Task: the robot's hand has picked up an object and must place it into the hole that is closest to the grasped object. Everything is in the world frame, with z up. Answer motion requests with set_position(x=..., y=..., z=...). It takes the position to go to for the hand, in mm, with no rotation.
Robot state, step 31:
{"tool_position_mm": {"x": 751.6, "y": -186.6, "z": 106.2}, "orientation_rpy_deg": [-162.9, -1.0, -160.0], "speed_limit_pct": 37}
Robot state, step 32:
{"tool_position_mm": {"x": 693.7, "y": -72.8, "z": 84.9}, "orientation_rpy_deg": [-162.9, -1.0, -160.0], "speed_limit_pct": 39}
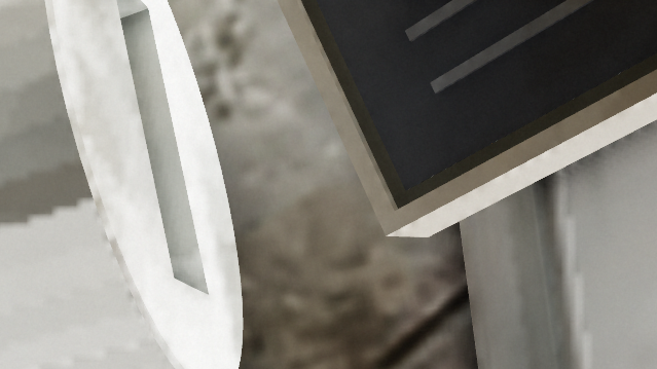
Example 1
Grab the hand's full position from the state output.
{"x": 693.7, "y": -72.8, "z": 84.9}
